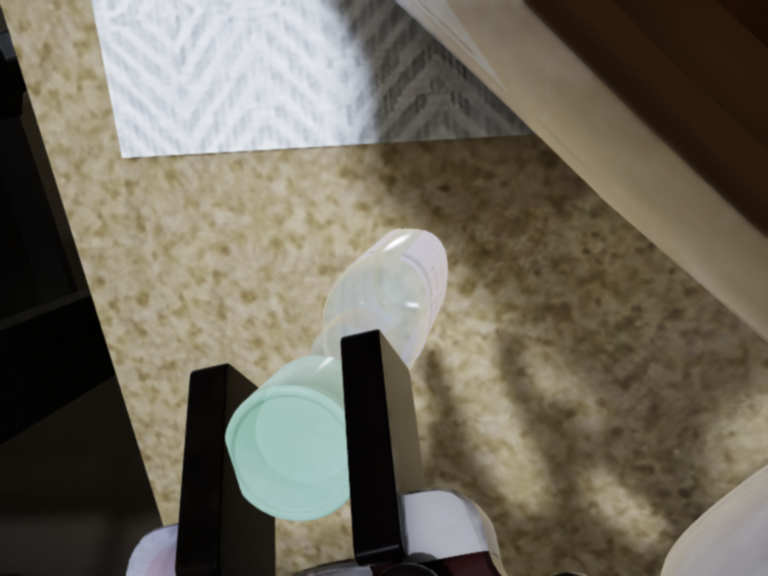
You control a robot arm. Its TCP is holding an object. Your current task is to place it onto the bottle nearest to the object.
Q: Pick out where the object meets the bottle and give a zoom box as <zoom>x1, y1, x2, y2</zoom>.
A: <zoom>210, 290, 460, 540</zoom>
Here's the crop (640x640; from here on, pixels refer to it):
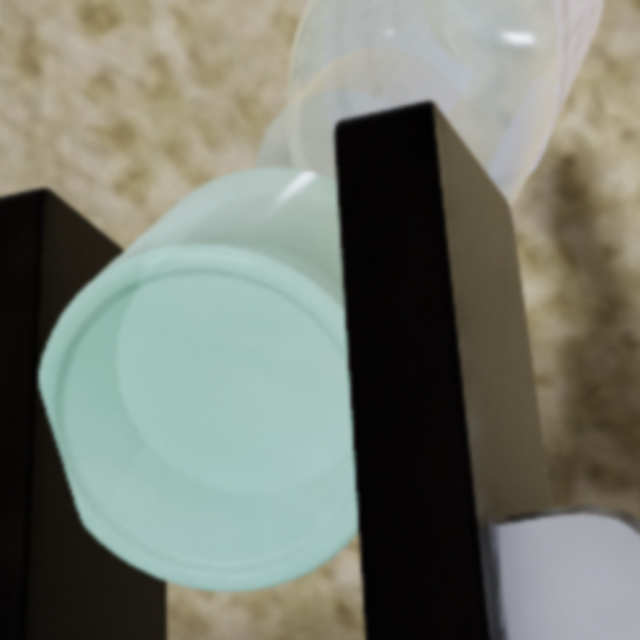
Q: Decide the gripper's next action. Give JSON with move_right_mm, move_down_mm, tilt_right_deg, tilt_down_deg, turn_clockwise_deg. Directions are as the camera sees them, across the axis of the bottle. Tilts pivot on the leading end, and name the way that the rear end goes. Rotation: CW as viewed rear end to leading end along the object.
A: {"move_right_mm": -1.0, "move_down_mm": -1.3, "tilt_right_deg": -5, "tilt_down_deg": 7, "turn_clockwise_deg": 0}
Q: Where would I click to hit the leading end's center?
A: (283, 312)
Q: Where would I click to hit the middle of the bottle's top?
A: (350, 184)
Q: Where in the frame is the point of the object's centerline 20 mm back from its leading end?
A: (211, 421)
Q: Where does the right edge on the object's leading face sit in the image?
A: (433, 323)
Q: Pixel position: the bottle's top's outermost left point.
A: (254, 176)
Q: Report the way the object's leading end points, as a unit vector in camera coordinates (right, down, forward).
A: [0.13, -0.16, 0.98]
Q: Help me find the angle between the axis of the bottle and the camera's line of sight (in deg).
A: 28 degrees
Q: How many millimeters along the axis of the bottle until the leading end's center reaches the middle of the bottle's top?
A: 22.9 mm
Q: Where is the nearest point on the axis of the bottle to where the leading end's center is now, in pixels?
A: (270, 296)
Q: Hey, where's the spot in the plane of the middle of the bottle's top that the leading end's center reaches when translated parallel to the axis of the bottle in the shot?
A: (361, 198)
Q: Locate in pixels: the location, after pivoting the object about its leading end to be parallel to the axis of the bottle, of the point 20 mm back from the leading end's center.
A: (186, 451)
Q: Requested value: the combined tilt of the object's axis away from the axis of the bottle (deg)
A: 9 degrees
